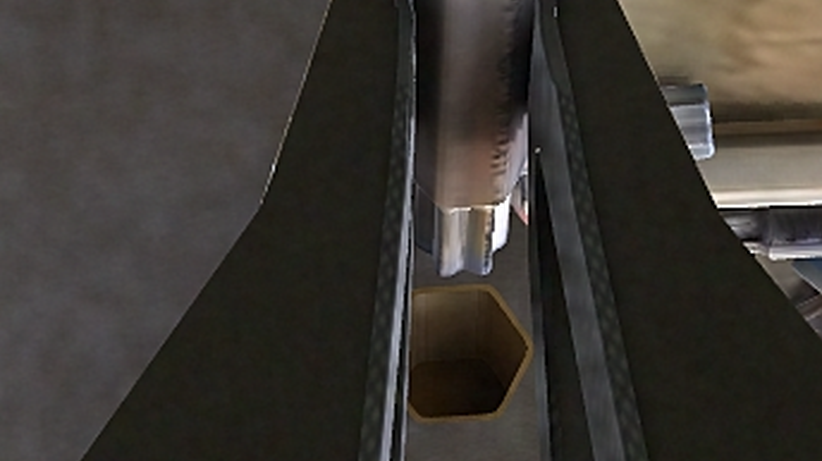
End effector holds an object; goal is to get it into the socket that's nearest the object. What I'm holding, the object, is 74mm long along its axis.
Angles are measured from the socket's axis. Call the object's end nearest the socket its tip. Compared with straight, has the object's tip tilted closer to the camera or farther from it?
Closer to the camera.
